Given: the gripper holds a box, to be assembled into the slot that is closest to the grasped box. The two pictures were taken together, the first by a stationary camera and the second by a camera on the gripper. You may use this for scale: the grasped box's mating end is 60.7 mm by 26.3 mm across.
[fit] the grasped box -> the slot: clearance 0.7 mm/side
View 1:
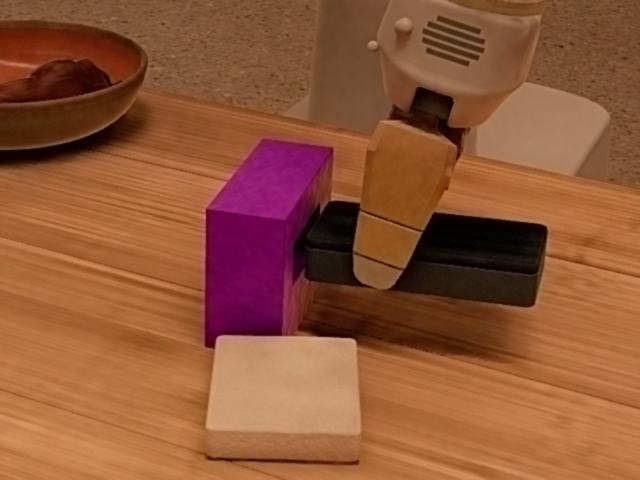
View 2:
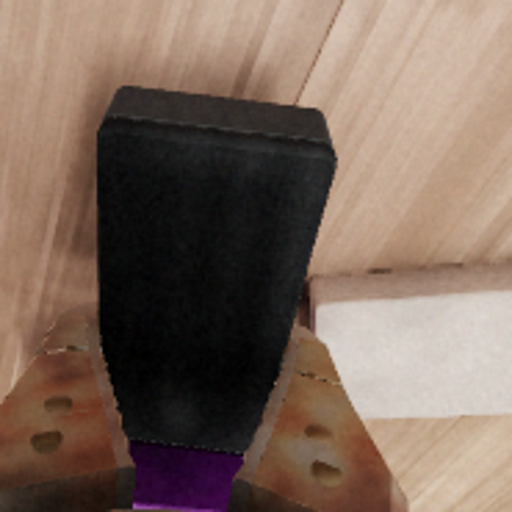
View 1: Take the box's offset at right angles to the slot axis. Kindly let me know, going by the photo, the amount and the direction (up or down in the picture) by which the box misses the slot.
Up, 4 mm
